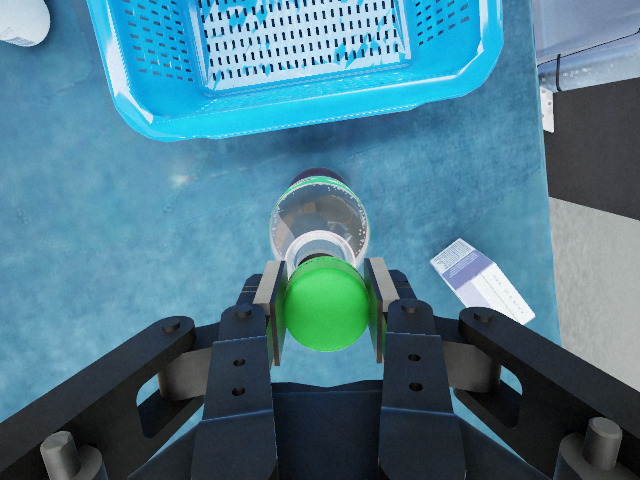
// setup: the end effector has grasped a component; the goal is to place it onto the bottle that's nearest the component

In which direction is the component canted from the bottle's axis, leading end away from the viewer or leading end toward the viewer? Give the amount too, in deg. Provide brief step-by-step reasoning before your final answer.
Leading end at (326, 296)
10 mm back along its center line: (326, 305)
If it were straight, that would be at (326, 307)
The difference has a component of 1.6 px toward the viewer
At about 2.67 px/mm, that's 1.6 / 2.67 = 0.6 mm
Its back end leans asin(0.6 / 10) = 3° that way, so its leading end points away from the viewer
Answer: 3 degrees away
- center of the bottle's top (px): (320, 277)
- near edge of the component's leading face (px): (324, 256)
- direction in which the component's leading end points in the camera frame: [0.00, -0.19, 0.98]
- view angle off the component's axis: 19 degrees
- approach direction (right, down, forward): [-0.01, -0.25, 0.97]
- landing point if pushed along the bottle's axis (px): (324, 277)
